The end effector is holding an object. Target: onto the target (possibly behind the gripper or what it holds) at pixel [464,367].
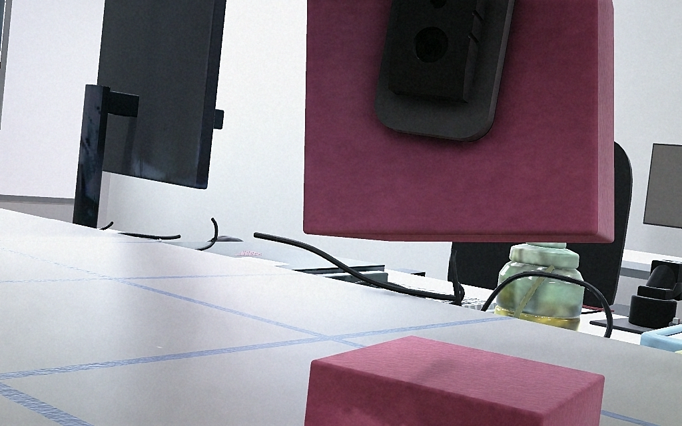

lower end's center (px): x=472, y=239
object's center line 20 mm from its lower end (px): x=472, y=149
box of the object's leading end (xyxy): [301, 234, 614, 243]
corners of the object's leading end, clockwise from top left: x=301, y=234, x=597, y=235, x=614, y=243, x=387, y=241
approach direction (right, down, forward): [-0.11, 0.99, 0.05]
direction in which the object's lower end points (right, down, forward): [-0.02, 1.00, -0.05]
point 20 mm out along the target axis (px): x=473, y=290
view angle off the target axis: 78 deg
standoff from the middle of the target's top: 35.1 mm
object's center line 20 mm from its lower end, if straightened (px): x=482, y=148
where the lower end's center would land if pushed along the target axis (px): x=453, y=395

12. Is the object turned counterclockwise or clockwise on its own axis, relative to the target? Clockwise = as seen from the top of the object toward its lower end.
counterclockwise

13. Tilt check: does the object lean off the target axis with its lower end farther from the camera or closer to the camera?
closer

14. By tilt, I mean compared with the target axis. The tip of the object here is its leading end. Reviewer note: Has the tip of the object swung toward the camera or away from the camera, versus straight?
The tip has swung 5° toward the camera.

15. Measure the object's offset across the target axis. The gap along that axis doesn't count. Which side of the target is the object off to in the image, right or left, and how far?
Left, 1.8 mm

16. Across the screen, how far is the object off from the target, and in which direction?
1.8 mm to the left

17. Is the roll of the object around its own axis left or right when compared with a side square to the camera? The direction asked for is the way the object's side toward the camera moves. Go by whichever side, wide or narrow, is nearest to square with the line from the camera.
left

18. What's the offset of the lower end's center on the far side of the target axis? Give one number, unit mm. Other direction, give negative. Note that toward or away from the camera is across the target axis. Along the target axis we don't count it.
-31.9
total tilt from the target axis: 8 deg
